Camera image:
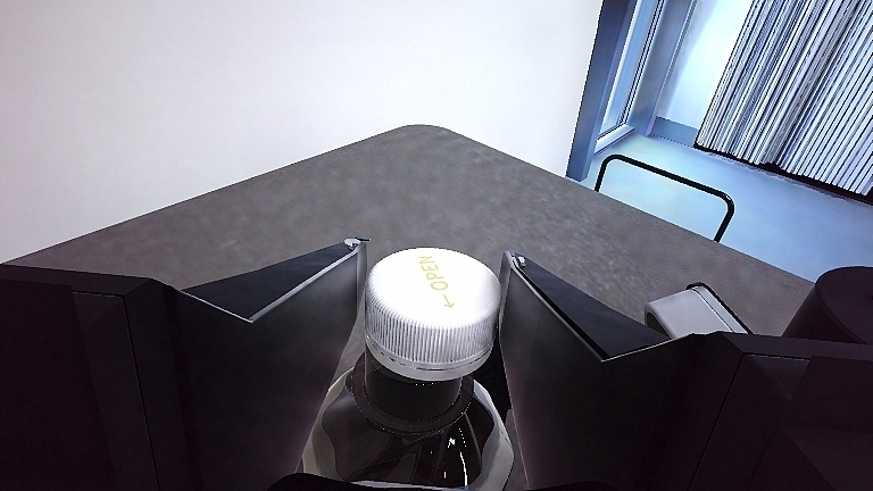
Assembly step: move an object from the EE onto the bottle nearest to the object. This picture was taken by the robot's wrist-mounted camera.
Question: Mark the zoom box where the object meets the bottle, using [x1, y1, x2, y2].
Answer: [350, 230, 560, 440]
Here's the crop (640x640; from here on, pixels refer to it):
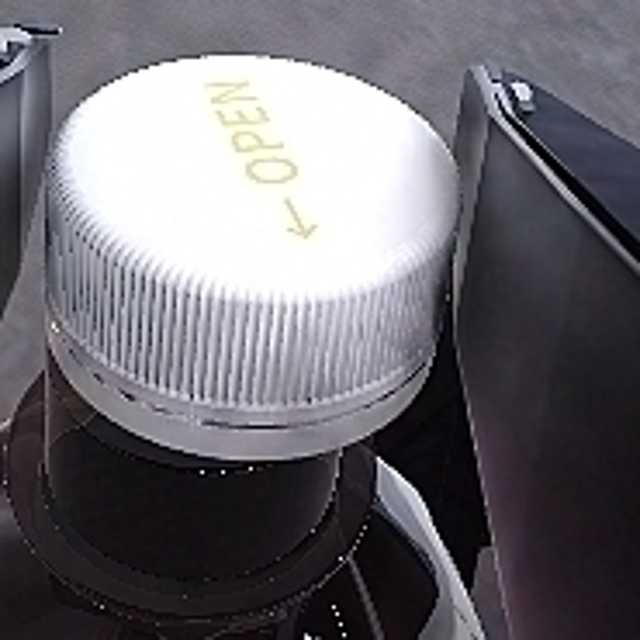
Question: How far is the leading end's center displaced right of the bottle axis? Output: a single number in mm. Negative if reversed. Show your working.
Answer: Leading end at [241, 317], bottle at [203, 343]
Gap along the axis ≈ 3.6 mm
Pushed straight on, it lands at [238, 349]
Its miss has a component of 34.7 px right
Scale that way ≈ 12.73 px/mm
Offset = 34.7 / 12.73 = 2.7 mm
Answer: 2.7
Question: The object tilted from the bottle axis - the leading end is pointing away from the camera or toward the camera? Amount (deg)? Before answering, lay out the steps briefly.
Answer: If it were straight, the object would be seen about 43° from end-on
It's seen about 49° from end-on
Its rear end leans 49 - 43 = 6° away from the camera, so its leading end points toward the camera
Answer: 6 deg toward
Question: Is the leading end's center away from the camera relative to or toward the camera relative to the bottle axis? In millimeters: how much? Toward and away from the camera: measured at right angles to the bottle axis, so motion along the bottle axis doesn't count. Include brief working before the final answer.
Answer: Leading end at [241, 317], bottle at [203, 343]
Gap along the axis ≈ 3.6 mm
Pushed straight on, it lands at [238, 349]
Its miss has a component of 2.2 px toward the camera
Scale that way ≈ 9.64 px/mm
Offset = 2.2 / 9.64 = 0.2 mm
Answer: 0.2 mm toward
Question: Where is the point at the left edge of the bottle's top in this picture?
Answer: [47, 327]
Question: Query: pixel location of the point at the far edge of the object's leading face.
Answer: [251, 202]
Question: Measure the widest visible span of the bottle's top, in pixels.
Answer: 311
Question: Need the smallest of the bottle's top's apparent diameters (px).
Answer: 237
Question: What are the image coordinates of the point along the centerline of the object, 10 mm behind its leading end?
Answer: [252, 212]
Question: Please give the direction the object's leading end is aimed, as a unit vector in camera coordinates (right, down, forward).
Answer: [-0.08, 0.86, 0.50]
